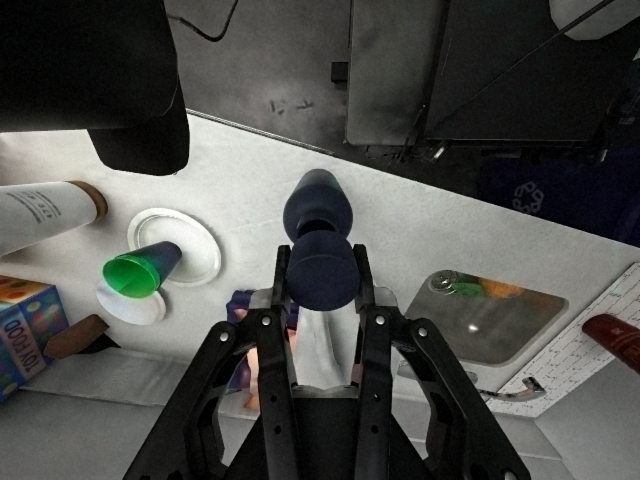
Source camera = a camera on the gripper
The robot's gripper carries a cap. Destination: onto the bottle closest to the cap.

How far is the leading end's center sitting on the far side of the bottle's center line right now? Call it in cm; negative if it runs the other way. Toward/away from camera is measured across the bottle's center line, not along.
0.06
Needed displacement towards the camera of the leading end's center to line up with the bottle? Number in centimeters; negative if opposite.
0.06
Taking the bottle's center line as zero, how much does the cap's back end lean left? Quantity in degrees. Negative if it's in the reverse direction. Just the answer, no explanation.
0
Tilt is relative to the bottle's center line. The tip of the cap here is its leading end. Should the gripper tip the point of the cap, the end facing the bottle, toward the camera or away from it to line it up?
Away from it
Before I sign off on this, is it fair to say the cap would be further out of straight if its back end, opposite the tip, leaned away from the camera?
Yes
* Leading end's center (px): (322, 257)
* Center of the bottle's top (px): (317, 238)
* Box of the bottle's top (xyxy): [295, 216, 340, 258]
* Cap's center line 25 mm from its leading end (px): (322, 282)
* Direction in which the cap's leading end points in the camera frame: [0.00, -0.50, 0.87]
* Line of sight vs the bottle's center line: 24°
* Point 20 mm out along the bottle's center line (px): (317, 249)
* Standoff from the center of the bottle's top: 2.95 cm
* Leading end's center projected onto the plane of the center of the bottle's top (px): (321, 239)
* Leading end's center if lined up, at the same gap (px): (317, 256)
